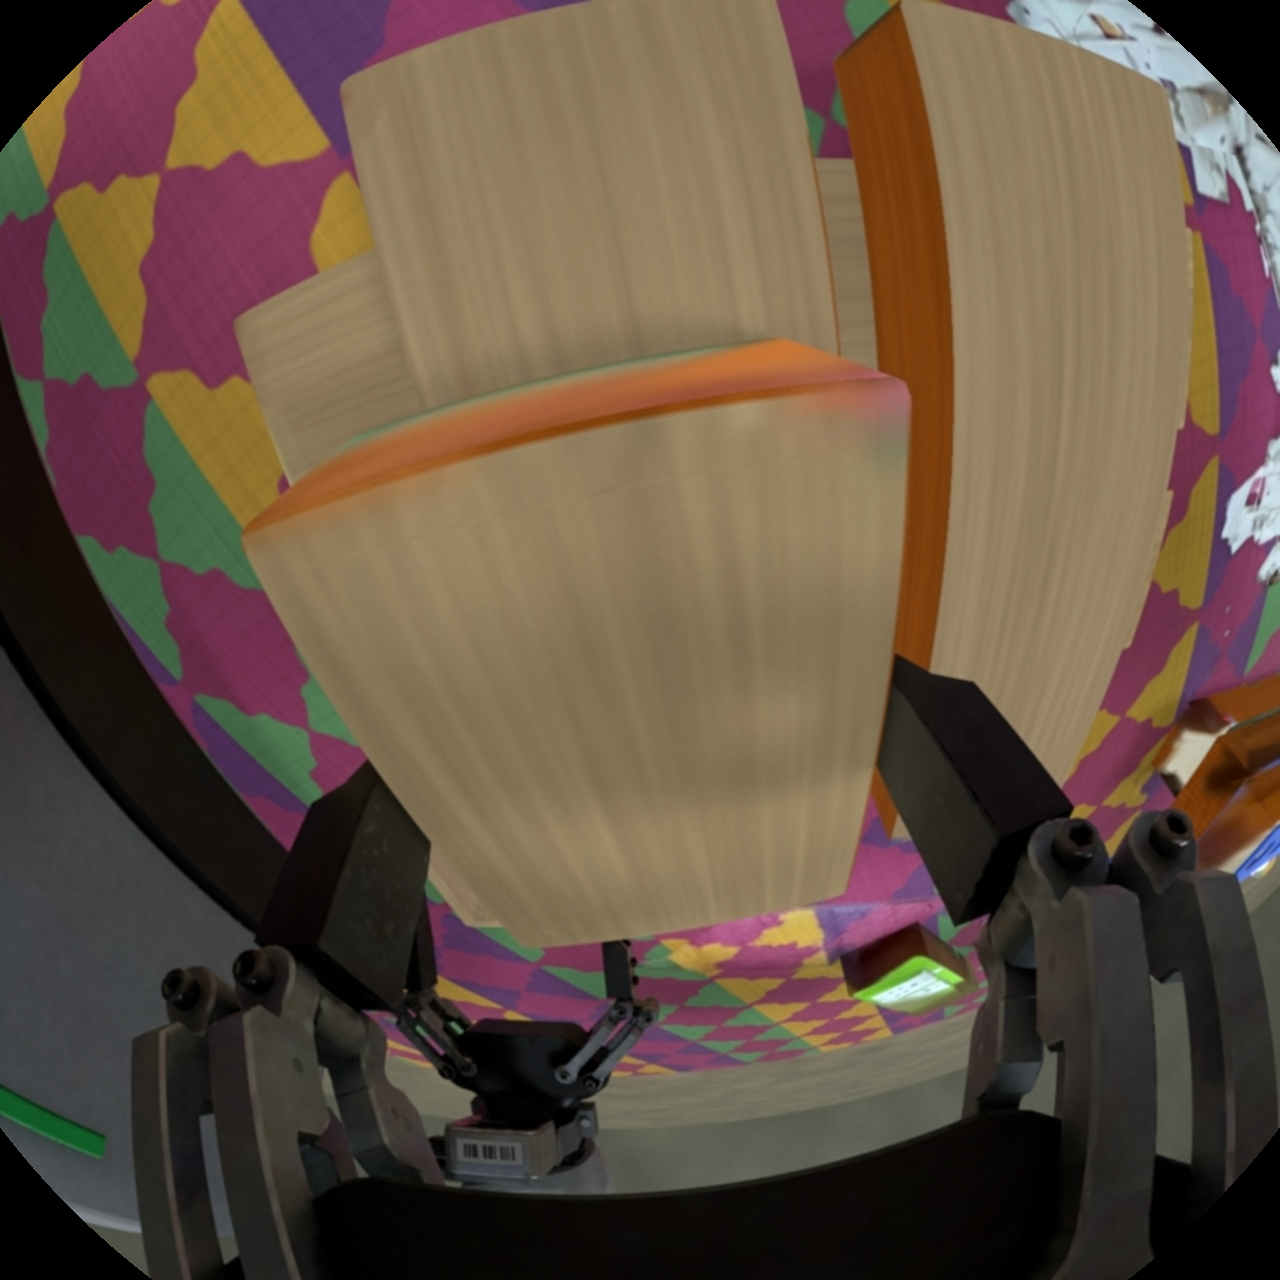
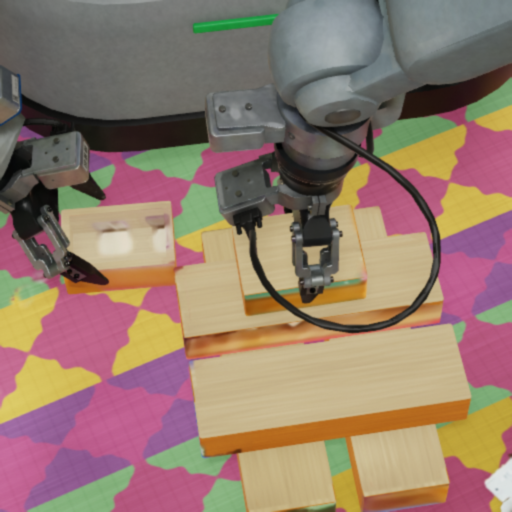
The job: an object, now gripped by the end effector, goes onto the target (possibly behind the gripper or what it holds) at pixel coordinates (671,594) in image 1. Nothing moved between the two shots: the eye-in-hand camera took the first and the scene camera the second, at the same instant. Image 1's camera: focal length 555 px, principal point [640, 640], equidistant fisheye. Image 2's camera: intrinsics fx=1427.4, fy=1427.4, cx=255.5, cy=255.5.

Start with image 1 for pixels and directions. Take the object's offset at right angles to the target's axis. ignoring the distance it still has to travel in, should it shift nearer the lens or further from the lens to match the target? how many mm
nearer the lens, 7.0 mm

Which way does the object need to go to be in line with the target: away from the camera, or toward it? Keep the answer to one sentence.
It needs to go toward the camera.

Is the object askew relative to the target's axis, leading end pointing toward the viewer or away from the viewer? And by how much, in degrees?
toward, 1°

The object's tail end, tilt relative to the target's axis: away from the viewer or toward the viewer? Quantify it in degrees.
away, 1°

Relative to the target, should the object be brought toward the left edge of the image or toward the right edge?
It should be brought toward the right edge.

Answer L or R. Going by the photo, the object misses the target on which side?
L

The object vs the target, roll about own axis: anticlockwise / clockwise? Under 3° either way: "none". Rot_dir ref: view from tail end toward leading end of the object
none

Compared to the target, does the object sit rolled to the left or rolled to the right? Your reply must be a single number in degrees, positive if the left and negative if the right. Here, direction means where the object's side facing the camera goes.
0
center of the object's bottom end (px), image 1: [626, 642]
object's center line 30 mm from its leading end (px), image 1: [637, 749]
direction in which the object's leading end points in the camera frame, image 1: [-0.08, -0.59, 0.81]
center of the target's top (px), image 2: [307, 283]
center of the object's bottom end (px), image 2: [299, 270]
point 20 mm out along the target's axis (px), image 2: [307, 271]
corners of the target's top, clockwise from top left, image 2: [172, 266], [425, 230], [445, 300], [183, 338]
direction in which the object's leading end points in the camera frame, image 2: [0.04, 0.51, 0.86]
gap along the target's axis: 6.2 mm
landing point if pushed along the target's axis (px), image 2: [299, 274]
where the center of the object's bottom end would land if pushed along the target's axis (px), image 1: [625, 625]
